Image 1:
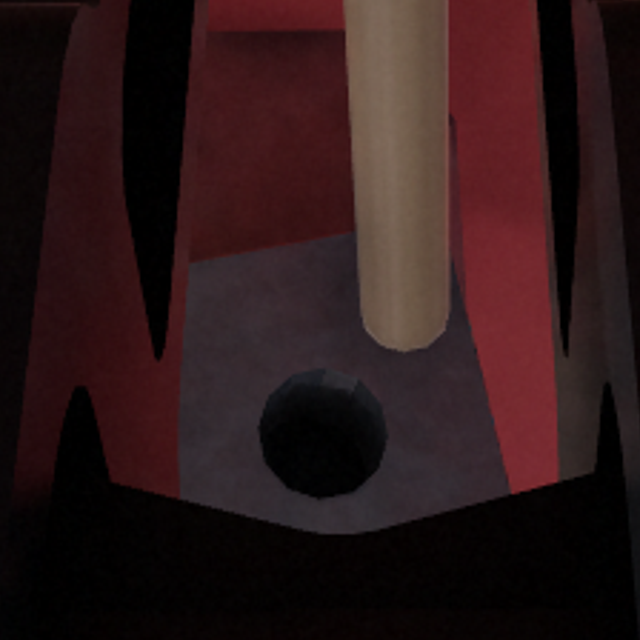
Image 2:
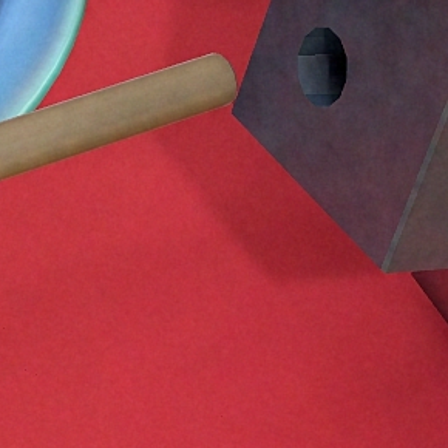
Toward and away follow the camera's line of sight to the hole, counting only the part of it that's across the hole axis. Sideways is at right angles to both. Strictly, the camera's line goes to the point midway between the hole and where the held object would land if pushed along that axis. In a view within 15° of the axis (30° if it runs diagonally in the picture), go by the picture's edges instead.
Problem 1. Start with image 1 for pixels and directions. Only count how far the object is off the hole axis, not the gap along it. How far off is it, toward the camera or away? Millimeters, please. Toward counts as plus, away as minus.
-8.5 mm
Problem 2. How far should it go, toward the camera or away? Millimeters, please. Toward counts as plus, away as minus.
+8.5 mm
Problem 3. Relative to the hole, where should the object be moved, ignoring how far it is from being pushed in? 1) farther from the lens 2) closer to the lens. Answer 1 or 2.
2
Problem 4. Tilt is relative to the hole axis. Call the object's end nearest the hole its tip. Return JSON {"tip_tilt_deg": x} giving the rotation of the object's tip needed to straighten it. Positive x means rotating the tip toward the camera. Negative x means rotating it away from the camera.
{"tip_tilt_deg": -10}
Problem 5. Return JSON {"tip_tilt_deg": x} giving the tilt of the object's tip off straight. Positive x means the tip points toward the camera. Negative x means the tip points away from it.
{"tip_tilt_deg": 10}
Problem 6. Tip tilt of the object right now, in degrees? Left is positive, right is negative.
-11°
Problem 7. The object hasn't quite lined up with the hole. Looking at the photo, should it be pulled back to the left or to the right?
It should be pulled back to the left.
